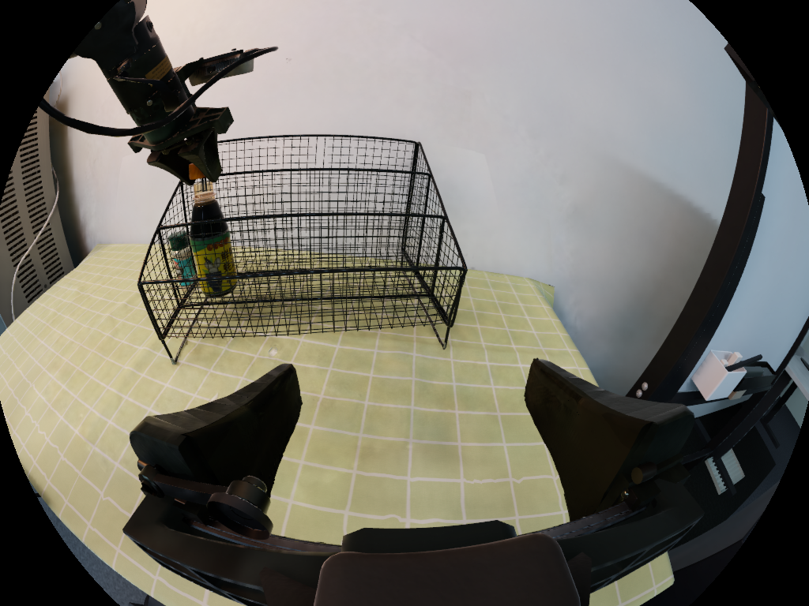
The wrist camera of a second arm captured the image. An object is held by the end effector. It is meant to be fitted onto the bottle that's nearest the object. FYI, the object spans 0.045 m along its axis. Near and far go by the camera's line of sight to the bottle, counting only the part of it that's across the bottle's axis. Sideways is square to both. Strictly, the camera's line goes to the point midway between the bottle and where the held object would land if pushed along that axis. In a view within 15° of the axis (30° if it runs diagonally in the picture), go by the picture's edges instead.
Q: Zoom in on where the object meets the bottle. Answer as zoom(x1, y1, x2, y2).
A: zoom(150, 140, 250, 240)
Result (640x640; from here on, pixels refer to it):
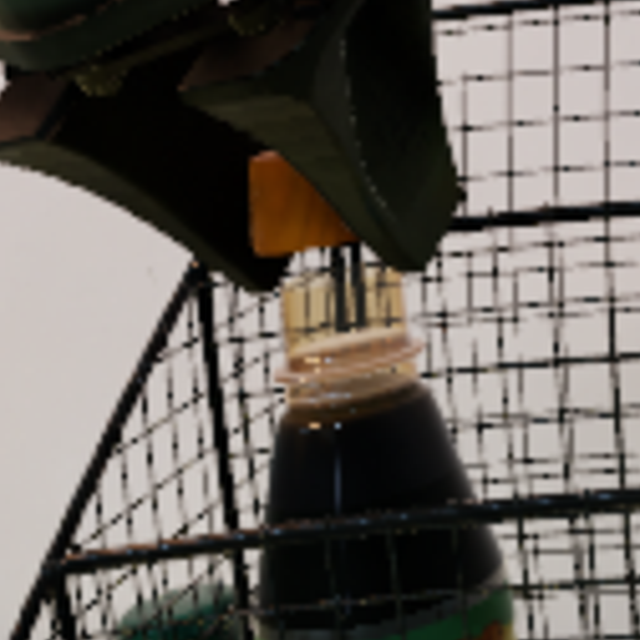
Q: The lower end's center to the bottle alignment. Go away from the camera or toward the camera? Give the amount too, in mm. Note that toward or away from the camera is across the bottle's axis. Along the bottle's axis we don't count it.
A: Hard to tell from this view: probably between 9.0 mm toward and 17.0 mm away. A closer look or another angle would help.
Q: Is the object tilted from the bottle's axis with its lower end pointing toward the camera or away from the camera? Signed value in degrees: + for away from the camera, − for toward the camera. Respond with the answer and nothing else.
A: 1
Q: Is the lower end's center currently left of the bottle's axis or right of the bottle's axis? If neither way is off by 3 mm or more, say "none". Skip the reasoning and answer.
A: none
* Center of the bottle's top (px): (347, 343)
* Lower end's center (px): (331, 235)
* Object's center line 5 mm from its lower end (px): (329, 210)
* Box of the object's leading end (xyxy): [253, 217, 409, 255]
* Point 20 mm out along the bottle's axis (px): (337, 243)
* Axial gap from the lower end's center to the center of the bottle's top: 22.0 mm
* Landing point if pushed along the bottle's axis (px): (341, 346)
